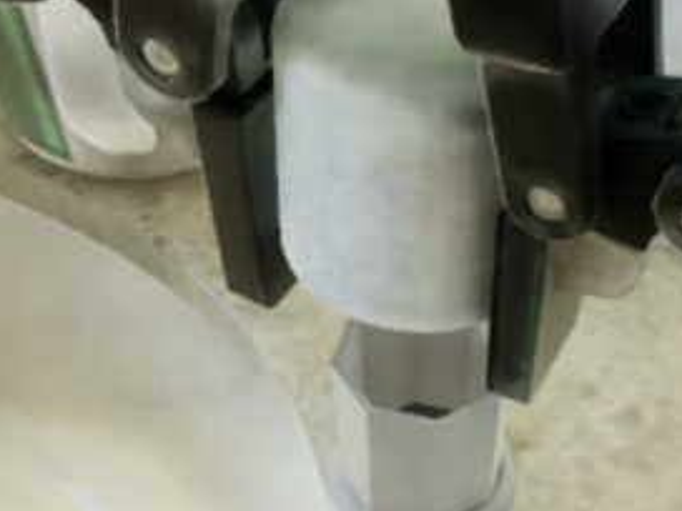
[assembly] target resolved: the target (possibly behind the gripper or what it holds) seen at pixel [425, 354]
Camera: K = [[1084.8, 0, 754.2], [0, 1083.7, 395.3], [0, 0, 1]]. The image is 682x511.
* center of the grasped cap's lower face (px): (411, 253)
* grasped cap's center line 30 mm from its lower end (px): (422, 78)
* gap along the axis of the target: 28 mm
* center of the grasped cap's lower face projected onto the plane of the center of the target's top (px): (411, 371)
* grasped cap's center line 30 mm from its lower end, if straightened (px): (411, 88)
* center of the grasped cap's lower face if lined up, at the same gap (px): (427, 236)
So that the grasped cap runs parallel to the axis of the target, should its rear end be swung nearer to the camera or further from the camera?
nearer
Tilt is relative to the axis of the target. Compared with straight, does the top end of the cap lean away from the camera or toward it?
away
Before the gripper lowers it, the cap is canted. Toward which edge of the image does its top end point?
Right
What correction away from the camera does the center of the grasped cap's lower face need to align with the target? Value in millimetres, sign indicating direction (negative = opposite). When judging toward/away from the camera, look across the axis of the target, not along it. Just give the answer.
4
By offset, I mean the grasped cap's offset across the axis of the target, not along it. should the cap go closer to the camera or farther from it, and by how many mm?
farther from the camera, 4 mm
